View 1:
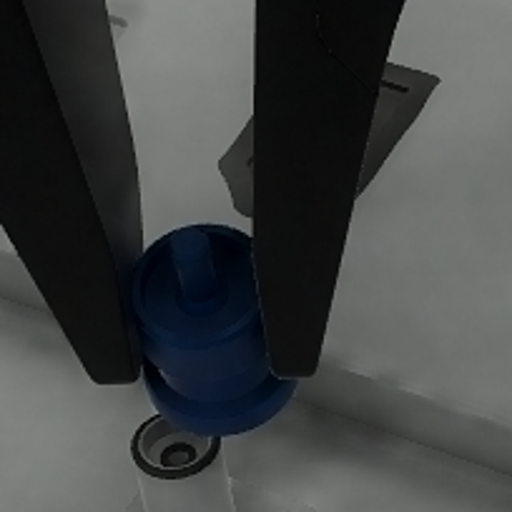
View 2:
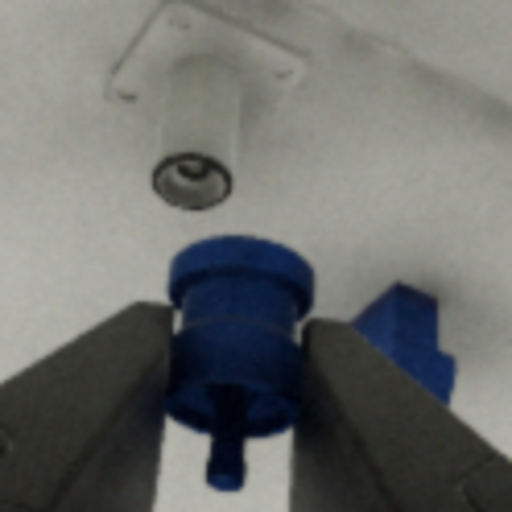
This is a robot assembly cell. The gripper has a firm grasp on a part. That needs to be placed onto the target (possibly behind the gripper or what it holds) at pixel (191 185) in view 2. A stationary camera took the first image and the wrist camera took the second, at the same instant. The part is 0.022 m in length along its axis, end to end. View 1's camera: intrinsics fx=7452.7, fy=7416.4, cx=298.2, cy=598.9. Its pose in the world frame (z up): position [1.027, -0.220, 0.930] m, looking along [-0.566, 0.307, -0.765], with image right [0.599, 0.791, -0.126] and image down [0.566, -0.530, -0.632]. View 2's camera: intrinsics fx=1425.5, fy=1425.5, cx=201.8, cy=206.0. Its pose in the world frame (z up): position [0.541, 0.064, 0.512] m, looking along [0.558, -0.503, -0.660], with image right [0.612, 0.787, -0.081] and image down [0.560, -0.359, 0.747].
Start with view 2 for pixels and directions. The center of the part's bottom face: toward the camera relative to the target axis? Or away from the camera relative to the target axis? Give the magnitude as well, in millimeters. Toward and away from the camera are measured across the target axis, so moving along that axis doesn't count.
away, 0.5 mm
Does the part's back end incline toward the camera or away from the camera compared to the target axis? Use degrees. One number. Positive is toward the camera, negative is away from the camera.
-10
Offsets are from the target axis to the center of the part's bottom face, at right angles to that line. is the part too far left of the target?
no
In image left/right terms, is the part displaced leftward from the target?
No
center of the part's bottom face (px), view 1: [223, 372]
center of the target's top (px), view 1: [175, 441]
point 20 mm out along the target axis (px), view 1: [144, 298]
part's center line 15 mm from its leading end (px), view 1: [198, 285]
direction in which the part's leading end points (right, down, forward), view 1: [0.14, 0.49, 0.86]
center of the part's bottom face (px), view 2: [242, 270]
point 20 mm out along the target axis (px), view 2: [173, 342]
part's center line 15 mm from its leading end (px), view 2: [230, 411]
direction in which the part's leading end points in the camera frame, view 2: [0.09, -0.85, 0.52]
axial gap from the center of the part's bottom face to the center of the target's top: 10.1 mm
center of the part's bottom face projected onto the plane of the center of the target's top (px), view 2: [248, 194]
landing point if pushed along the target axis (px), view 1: [238, 443]
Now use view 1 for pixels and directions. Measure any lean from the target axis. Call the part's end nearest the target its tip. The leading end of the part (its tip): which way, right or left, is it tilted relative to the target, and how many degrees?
Right, 2°
